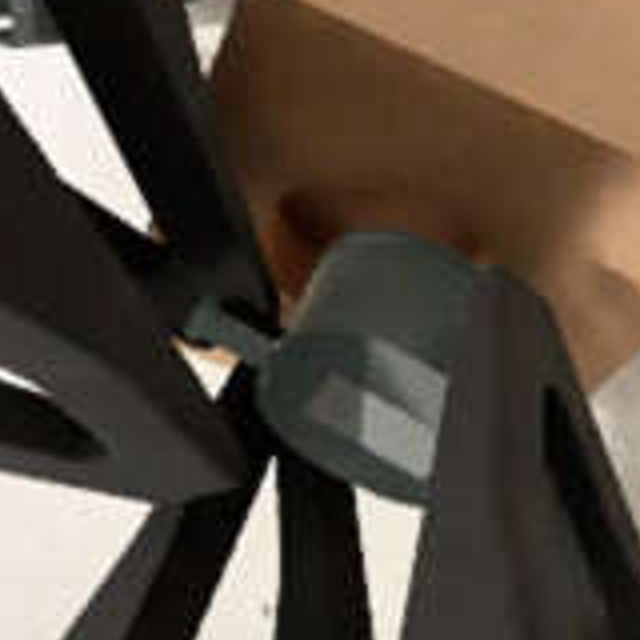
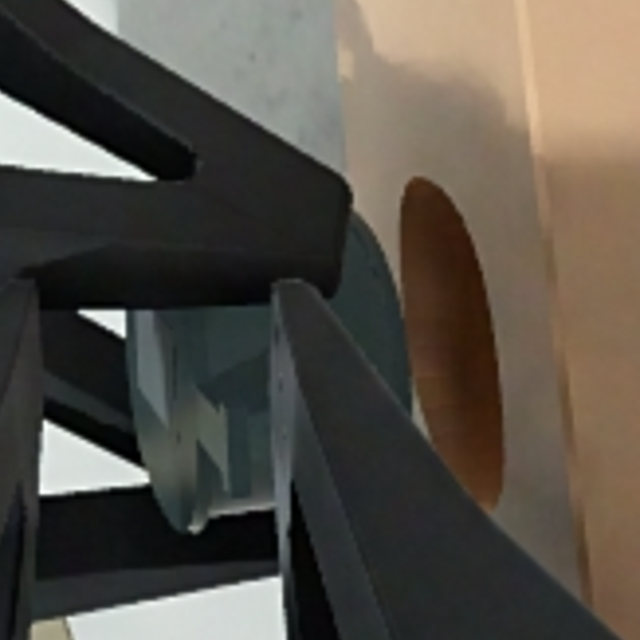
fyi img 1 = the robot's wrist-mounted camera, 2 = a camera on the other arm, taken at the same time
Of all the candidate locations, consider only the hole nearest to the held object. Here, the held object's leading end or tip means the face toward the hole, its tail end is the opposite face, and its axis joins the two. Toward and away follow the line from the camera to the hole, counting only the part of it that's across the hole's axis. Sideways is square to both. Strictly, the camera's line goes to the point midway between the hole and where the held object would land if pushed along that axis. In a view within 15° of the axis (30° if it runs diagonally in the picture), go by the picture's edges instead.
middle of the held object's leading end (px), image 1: [420, 317]
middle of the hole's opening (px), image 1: [373, 263]
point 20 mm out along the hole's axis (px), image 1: [352, 370]
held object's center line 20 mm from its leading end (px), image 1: [380, 425]
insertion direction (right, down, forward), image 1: [0.13, -0.70, 0.70]
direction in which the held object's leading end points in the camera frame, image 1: [0.29, -0.64, 0.71]
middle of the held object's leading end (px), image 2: [346, 339]
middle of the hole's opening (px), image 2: [444, 332]
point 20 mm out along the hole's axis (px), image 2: [240, 348]
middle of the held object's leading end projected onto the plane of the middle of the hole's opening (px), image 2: [425, 333]
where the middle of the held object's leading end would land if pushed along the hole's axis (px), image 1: [426, 276]

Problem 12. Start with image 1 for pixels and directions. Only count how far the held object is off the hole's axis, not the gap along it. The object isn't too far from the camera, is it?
Yes, it is.

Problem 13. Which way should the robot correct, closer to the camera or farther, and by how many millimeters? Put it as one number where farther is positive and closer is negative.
-0.8 mm

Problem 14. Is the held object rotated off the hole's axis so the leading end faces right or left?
right

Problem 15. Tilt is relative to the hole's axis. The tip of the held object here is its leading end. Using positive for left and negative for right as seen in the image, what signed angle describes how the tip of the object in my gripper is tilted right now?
-9.4°

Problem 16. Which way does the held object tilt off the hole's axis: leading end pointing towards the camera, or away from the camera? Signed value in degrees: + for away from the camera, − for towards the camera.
2.3

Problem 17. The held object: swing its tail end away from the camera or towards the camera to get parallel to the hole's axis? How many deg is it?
away, 2.3 degrees

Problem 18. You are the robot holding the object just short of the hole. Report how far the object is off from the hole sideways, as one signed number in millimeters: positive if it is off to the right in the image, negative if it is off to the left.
+8.0 mm

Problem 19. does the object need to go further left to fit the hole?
yes

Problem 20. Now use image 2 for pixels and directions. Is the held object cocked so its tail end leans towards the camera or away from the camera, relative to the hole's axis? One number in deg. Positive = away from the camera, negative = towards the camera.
-9.6

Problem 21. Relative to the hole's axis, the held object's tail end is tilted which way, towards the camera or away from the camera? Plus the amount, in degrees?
towards, 9.6 degrees
